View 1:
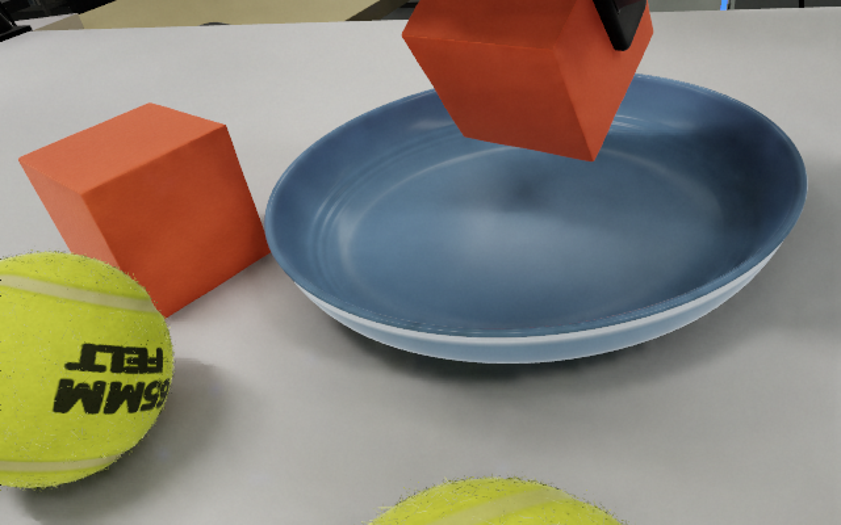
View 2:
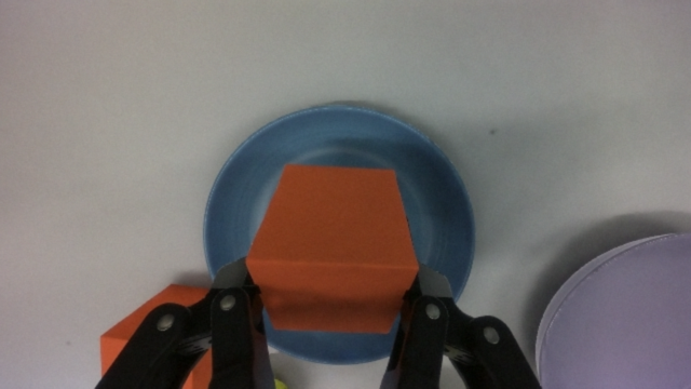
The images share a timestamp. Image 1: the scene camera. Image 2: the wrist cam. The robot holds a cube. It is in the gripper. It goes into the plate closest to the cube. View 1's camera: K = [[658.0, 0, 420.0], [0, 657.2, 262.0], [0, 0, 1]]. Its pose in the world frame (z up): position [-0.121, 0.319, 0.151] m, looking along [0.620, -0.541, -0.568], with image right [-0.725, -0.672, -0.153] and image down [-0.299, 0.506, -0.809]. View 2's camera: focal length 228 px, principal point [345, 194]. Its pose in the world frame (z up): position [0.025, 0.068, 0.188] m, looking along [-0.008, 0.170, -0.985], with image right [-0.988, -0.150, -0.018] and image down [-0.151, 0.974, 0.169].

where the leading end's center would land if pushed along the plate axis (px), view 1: [556, 126]
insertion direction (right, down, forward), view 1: [0.15, 0.81, 0.57]
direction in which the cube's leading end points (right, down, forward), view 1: [0.42, 0.41, 0.81]
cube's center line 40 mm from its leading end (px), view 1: [527, 17]
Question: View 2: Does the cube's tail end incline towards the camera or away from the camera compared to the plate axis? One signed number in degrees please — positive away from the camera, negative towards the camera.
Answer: 31
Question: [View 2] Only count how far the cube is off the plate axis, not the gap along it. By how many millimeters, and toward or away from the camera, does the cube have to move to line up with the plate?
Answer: 35 mm away from the camera.
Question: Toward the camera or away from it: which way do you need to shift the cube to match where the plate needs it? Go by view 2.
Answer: Away
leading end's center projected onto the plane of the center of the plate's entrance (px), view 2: [339, 201]
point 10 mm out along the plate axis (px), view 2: [337, 254]
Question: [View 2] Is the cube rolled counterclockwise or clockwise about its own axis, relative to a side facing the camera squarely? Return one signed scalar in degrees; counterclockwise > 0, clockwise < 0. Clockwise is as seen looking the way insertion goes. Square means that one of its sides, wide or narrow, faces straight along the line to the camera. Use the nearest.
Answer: 1
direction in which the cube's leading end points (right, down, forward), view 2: [0.02, -0.65, 0.76]
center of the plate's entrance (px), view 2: [337, 248]
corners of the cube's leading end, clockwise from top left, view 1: [522, 22], [654, 32], [594, 163], [462, 138]
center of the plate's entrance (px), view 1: [515, 162]
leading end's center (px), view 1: [555, 87]
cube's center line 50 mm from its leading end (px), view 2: [333, 281]
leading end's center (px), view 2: [338, 207]
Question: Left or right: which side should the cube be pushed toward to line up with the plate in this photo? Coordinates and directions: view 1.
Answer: left
